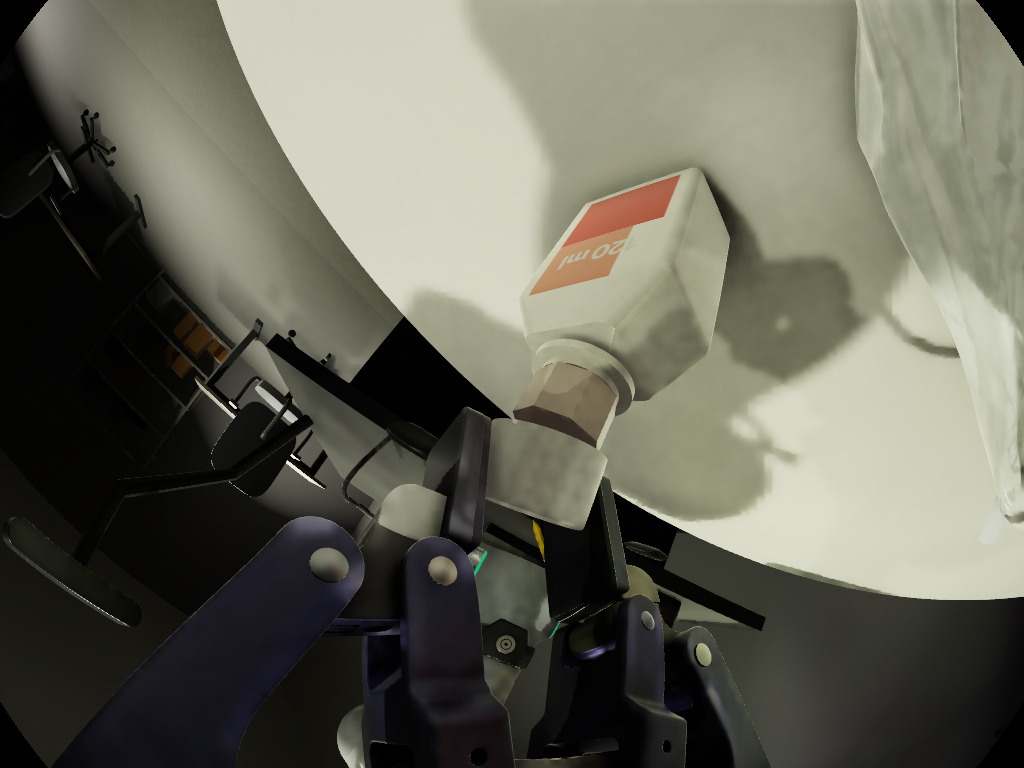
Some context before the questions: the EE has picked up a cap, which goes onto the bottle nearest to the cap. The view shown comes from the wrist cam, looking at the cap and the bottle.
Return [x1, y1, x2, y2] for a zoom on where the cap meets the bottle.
[450, 360, 640, 550]
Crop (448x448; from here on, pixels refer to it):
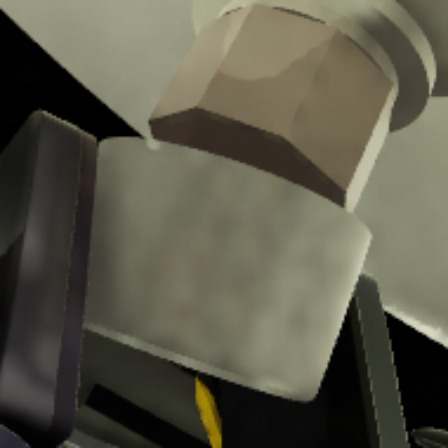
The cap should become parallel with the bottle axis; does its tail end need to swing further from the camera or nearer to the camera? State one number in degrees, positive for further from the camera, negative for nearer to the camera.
-12
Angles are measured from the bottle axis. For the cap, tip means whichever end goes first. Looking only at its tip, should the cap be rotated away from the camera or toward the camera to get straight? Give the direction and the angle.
Away from the camera, 12°
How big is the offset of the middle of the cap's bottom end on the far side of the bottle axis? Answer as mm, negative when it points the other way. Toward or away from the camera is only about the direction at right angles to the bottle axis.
-3
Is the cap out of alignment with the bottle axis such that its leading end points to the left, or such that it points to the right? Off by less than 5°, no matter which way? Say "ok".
left
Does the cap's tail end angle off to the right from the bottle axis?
yes
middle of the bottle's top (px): (246, 178)
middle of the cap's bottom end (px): (233, 196)
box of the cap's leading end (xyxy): [98, 136, 371, 247]
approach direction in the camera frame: [0.45, -0.75, 0.48]
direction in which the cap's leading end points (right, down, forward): [0.35, -0.89, 0.31]
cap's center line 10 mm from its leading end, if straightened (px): (191, 276)
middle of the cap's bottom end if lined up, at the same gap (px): (231, 207)
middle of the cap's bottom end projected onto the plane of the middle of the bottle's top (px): (248, 166)
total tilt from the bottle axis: 14°
